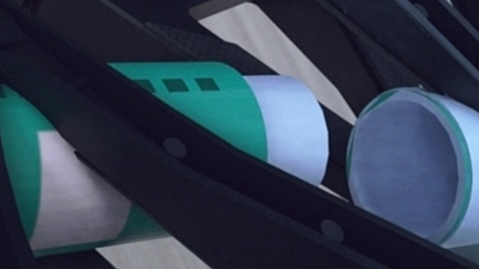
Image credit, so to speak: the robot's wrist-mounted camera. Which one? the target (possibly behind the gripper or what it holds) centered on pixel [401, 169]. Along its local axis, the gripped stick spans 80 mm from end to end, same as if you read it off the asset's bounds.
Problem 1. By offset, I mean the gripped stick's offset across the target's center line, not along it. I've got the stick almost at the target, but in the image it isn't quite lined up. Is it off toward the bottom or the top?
top

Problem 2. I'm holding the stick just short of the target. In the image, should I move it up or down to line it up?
down

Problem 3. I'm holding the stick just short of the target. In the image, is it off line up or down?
up

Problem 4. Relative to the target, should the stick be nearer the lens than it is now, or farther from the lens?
Nearer

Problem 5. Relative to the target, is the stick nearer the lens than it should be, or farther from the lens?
Farther
